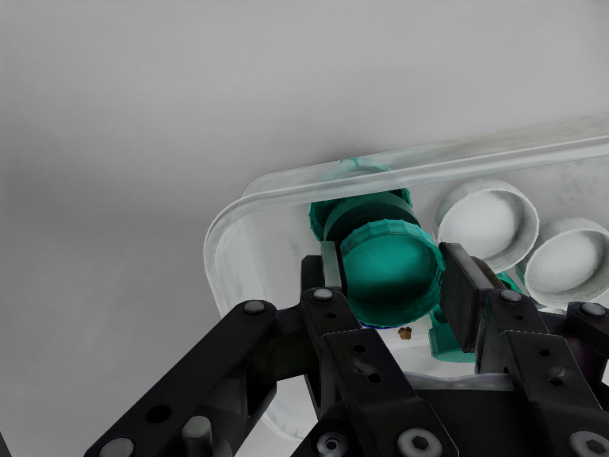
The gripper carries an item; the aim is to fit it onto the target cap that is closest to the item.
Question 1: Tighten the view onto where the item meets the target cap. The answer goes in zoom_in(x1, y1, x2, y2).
zoom_in(250, 170, 490, 410)
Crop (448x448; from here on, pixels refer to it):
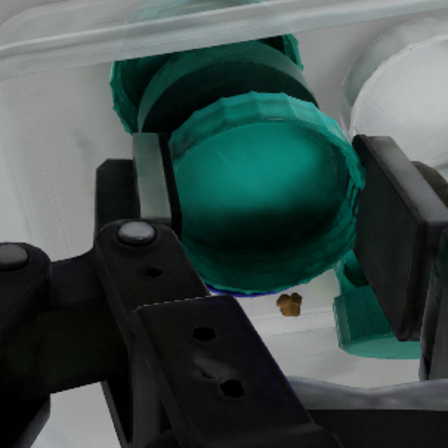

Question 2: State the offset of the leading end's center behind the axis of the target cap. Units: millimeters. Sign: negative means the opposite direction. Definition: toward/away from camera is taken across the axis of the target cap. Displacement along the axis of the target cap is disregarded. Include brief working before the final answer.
Leading end at (252, 176), target cap at (232, 145)
Gap along the axis ≈ 4.1 mm
Pushed straight on, it lands at (249, 166)
Its miss has a component of 23.6 px away from the viewer
Scale that way ≈ 4.19 px/mm
Offset = 23.6 / 4.19 = 5.6 mm
Answer: 5.6
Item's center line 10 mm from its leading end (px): (260, 204)
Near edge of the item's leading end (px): (231, 91)
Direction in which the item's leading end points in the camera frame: [0.01, -0.47, 0.88]
